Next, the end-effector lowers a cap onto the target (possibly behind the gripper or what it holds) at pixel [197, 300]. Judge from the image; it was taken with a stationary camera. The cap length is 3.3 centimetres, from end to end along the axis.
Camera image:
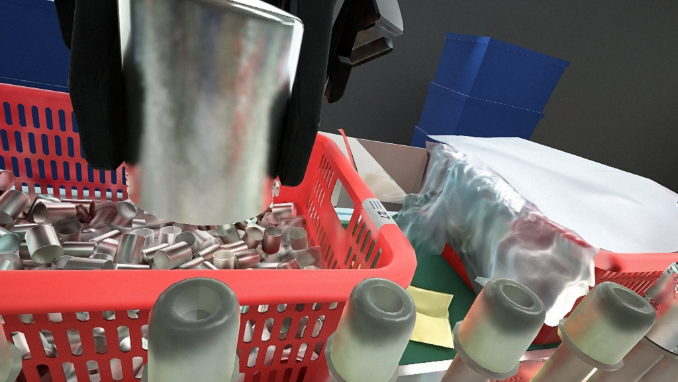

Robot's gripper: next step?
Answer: Move the cap 2.2 mm away from the camera. Then guide it straight on.
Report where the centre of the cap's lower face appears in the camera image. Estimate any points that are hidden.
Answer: [206, 186]
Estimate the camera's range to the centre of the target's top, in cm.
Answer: 8.8 cm
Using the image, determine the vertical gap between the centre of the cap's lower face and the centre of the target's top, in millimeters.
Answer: 31.5 mm
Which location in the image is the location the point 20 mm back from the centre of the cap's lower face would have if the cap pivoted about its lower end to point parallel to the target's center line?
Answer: [213, 78]
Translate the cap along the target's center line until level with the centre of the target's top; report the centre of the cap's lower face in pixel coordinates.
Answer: [198, 307]
